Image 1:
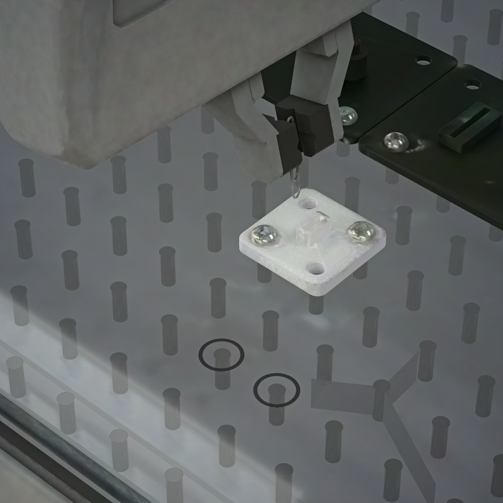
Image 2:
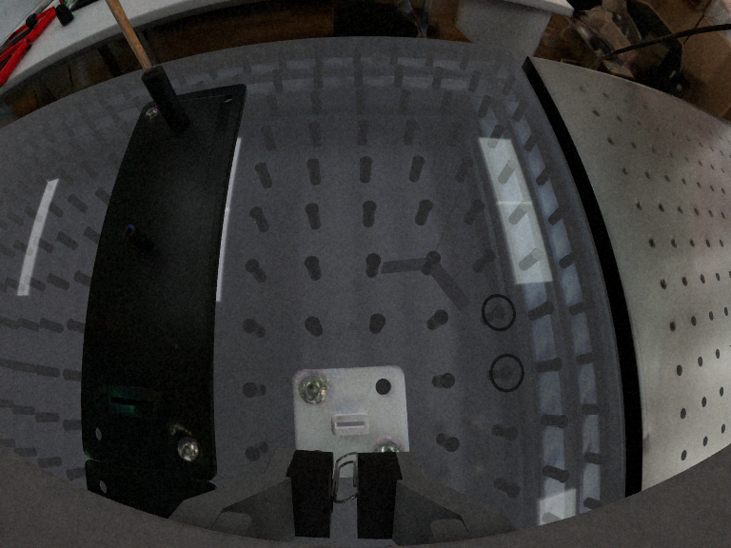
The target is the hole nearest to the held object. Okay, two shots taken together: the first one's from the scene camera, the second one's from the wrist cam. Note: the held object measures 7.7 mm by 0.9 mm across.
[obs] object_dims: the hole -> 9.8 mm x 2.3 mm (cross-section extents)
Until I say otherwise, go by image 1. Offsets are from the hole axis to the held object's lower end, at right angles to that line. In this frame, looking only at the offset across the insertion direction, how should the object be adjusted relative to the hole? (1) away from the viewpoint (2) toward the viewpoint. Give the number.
2

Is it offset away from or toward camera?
Away

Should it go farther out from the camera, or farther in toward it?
Farther in toward the camera, 7 mm.

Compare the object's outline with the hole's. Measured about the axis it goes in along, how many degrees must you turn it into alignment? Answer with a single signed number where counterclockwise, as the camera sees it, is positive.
-21 degrees

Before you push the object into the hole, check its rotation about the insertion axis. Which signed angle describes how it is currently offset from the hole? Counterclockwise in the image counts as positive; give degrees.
+21°

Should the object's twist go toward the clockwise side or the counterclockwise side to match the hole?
clockwise

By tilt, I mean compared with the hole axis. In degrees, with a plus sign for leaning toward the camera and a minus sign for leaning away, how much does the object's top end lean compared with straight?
-5°

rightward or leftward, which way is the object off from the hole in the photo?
leftward

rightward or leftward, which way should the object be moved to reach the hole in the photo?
rightward

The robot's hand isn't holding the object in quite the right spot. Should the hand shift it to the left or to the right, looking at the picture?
It should shift it to the right.

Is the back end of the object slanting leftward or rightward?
It slants leftward.

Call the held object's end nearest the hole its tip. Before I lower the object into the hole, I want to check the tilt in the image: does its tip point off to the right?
Yes

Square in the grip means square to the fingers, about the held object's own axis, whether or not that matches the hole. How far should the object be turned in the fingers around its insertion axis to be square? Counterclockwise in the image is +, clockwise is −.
-25°

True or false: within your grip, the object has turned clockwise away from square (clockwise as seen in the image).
False
